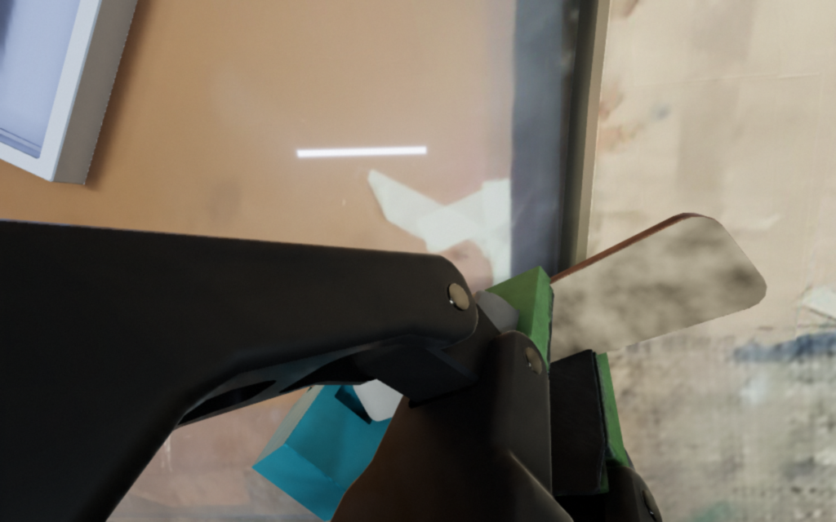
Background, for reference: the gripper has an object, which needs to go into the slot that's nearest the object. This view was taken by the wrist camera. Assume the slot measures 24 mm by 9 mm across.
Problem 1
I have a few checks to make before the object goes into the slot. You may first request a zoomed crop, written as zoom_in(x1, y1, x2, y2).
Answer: zoom_in(300, 370, 400, 470)
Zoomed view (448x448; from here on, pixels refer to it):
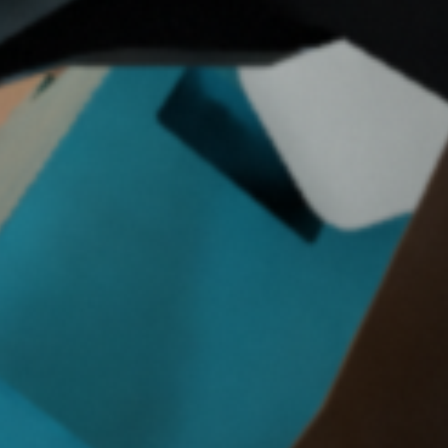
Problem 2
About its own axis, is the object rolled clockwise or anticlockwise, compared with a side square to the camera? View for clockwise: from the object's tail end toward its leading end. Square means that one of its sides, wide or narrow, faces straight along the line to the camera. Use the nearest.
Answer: anticlockwise
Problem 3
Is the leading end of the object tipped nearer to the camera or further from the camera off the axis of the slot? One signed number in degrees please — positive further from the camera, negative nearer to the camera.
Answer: -1
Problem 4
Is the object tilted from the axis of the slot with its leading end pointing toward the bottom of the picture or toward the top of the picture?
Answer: up
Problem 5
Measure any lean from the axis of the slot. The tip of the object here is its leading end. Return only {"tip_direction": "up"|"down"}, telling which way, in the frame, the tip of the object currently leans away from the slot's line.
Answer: {"tip_direction": "up"}
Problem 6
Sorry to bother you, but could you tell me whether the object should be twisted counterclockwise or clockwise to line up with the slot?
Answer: Counterclockwise
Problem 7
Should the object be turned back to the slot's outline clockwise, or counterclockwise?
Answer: counterclockwise
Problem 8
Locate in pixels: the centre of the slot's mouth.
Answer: (252, 149)
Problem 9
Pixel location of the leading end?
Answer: (296, 125)
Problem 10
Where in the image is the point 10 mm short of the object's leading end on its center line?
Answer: (348, 103)
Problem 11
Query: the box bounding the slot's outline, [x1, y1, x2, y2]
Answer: [153, 54, 345, 247]
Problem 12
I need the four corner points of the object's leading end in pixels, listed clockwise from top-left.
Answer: (226, 66), (275, 26), (364, 181), (319, 229)
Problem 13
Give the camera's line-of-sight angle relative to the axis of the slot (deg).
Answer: 32
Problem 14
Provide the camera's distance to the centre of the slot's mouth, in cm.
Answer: 17.2 cm
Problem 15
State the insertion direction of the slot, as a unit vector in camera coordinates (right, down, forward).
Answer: [-0.60, 0.59, 0.54]
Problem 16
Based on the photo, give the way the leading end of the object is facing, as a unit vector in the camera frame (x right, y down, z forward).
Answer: [-0.67, 0.50, 0.55]
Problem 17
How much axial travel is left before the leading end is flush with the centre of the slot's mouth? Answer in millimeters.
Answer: 9.8 mm
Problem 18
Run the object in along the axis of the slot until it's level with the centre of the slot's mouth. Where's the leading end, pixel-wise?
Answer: (254, 153)
